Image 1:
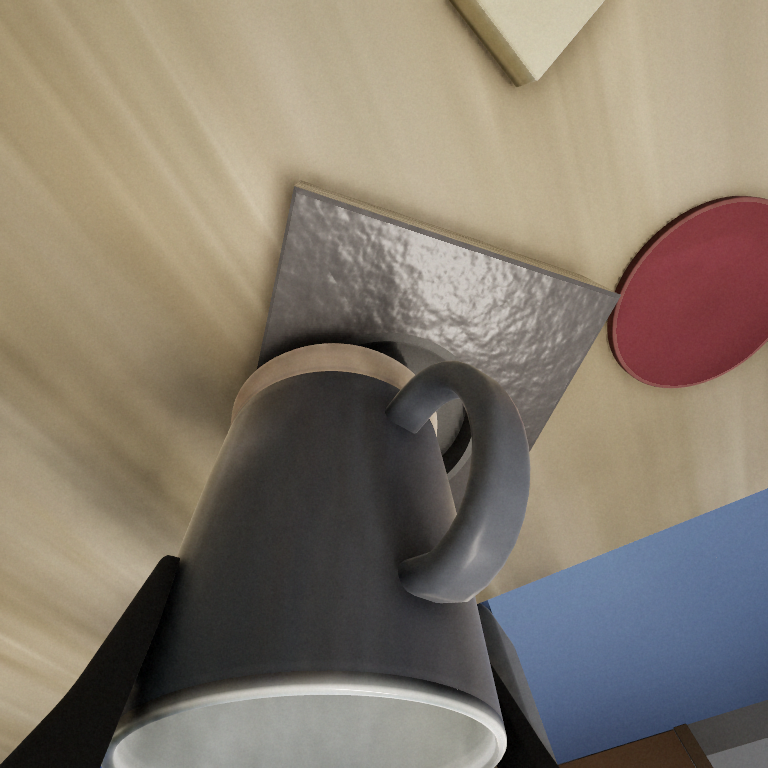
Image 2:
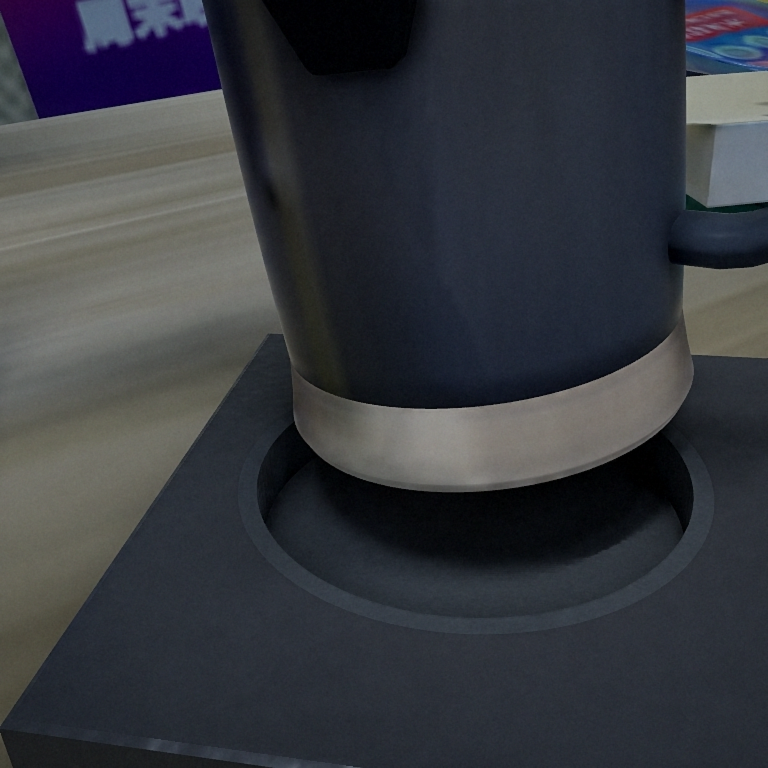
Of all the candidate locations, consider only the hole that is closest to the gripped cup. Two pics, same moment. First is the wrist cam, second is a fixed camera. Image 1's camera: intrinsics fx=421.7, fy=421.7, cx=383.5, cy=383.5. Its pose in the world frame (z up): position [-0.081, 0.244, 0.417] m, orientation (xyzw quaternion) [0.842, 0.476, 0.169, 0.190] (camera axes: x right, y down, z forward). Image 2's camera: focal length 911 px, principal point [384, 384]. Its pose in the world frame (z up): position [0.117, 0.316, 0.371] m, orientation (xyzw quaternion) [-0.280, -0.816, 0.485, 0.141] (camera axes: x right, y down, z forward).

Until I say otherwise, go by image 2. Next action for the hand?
Swing the gripped cup's back end 7.6° to the right, pivoting on its leading end. Move the gripped cup 3.5 mm to the left and 20.1 mm toward the viewer. Then guide it straight in.
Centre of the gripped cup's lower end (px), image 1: [336, 427]
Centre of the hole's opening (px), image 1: [381, 431]
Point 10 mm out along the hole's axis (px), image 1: [383, 445]
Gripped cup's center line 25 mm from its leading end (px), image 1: [333, 474]
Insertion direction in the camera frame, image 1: [-0.10, -0.48, 0.87]
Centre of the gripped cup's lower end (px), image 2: [488, 390]
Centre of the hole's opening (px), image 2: [470, 469]
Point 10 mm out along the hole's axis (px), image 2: [470, 426]
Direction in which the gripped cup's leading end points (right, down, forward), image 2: [0.17, 0.88, 0.44]
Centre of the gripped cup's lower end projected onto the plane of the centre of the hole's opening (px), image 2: [487, 416]
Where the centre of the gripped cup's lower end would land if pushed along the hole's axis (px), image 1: [336, 418]
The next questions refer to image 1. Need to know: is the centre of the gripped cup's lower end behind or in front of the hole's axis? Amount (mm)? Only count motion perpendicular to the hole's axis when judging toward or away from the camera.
In front, 8.6 mm
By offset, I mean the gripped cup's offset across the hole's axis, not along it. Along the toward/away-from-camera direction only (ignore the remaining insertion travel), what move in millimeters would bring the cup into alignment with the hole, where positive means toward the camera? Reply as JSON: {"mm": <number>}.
{"mm": -8.6}
